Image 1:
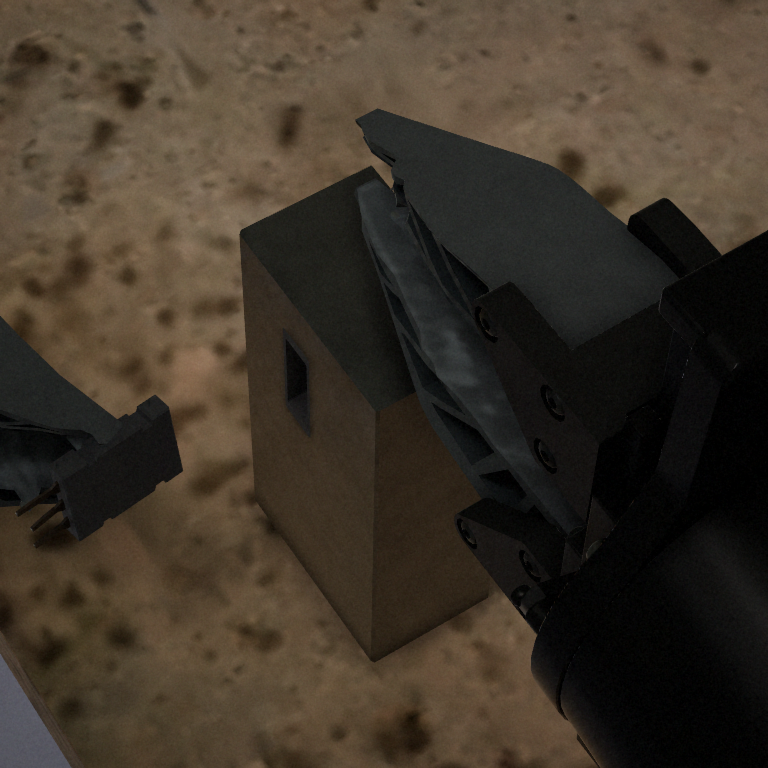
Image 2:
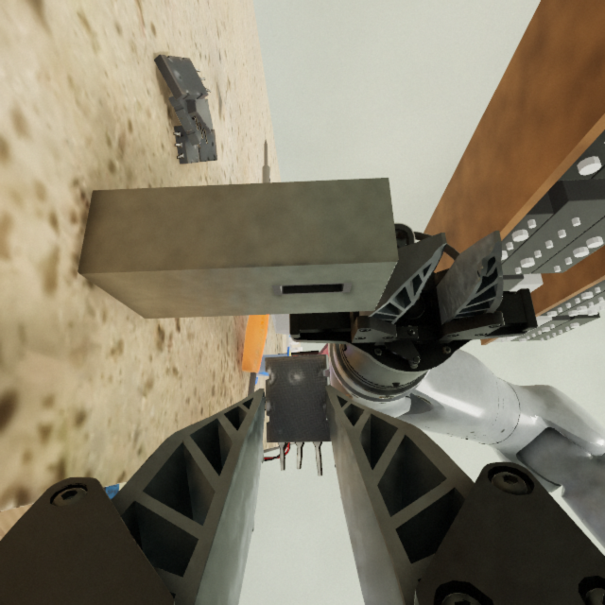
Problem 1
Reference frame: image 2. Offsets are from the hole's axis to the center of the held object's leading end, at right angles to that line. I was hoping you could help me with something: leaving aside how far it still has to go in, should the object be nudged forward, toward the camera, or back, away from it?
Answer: back
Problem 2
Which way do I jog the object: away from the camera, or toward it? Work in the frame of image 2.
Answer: away
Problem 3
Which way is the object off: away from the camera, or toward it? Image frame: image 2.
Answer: toward
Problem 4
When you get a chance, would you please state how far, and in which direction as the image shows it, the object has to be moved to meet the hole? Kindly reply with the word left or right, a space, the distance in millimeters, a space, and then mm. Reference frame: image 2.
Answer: right 5.8 mm
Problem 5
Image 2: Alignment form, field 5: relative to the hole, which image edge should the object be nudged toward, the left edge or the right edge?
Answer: Right edge
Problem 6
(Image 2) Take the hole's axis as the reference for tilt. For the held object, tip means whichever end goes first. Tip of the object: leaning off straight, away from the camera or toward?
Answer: Toward
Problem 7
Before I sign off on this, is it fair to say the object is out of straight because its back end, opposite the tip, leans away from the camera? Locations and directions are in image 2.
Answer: Yes
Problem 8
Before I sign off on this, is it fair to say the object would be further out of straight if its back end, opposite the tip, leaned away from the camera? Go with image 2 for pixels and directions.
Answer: Yes
